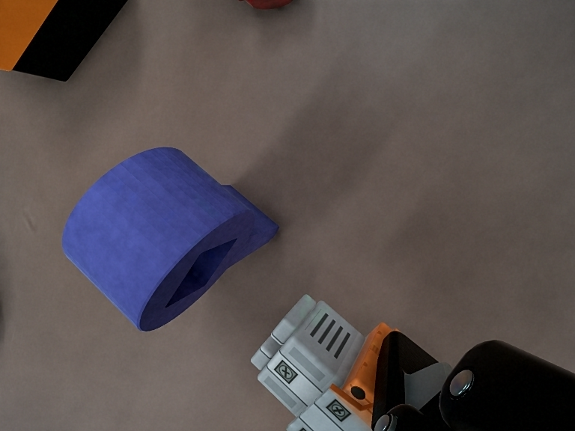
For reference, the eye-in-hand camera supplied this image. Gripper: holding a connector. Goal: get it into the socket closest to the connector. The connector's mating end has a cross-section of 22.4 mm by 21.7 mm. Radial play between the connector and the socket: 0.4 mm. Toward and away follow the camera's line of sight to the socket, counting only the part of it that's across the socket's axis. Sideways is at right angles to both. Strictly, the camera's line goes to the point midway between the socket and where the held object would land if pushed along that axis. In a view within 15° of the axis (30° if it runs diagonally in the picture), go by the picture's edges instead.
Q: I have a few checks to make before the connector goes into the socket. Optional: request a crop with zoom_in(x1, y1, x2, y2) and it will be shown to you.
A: zoom_in(110, 81, 460, 431)
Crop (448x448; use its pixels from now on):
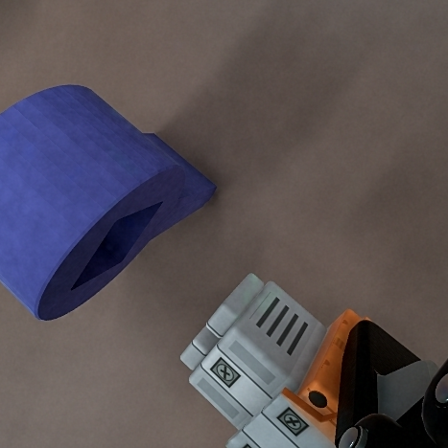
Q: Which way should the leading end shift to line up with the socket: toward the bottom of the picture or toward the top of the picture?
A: down
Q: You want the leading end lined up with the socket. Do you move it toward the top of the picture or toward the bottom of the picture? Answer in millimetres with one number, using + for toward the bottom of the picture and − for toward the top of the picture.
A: 3
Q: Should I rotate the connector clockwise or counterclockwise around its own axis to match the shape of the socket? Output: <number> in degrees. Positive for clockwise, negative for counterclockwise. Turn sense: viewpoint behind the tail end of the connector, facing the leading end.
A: 11.5
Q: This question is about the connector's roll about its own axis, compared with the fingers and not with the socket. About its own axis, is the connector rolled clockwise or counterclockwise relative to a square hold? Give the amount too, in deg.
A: counterclockwise, 12.3 degrees
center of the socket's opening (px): (119, 243)
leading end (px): (215, 314)
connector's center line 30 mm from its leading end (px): (313, 405)
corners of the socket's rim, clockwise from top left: (116, 220), (164, 200), (121, 261), (69, 291)
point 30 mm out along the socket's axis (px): (208, 325)
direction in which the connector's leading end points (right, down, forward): [-0.75, -0.63, 0.20]
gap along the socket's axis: 30 mm
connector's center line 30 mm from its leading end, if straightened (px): (313, 404)
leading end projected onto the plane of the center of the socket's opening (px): (127, 234)
